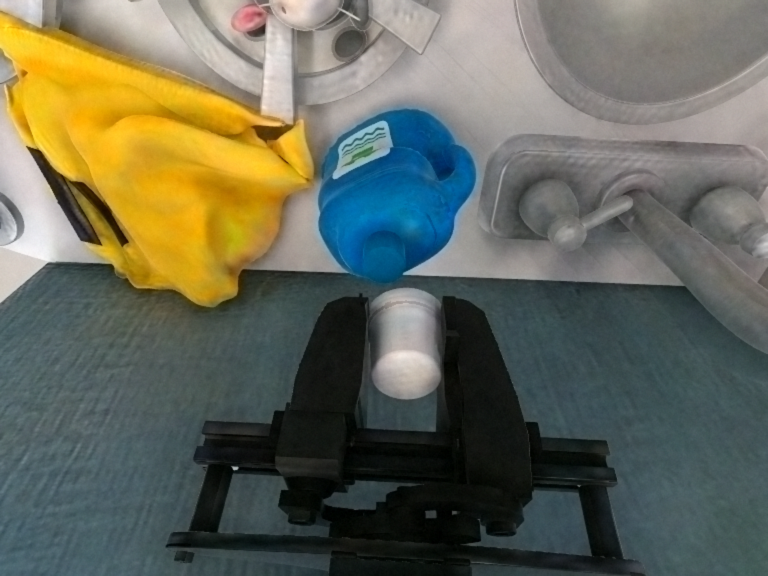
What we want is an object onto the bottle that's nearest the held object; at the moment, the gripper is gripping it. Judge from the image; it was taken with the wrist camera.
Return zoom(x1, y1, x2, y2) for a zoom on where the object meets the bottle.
zoom(320, 190, 520, 390)
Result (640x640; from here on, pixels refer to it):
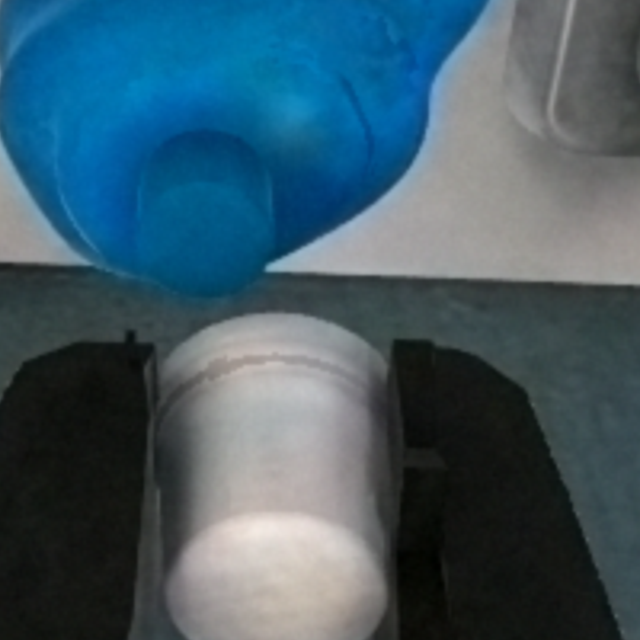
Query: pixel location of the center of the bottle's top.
(204, 244)
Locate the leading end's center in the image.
(274, 413)
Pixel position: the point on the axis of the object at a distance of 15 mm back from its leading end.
(275, 522)
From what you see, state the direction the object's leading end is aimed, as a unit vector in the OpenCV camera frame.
[0.03, -0.58, 0.81]
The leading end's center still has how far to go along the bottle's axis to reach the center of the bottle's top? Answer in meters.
0.0246 m
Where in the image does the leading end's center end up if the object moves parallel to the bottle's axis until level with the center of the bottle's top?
(266, 273)
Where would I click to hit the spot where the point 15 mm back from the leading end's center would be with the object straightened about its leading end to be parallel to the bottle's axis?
(280, 522)
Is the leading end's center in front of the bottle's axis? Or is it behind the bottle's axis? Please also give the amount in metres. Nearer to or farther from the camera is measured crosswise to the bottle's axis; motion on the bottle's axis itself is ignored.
0.0041 m behind
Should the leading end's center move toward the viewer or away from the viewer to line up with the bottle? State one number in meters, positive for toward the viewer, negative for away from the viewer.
0.0041
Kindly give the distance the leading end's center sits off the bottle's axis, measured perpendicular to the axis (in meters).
0.0079
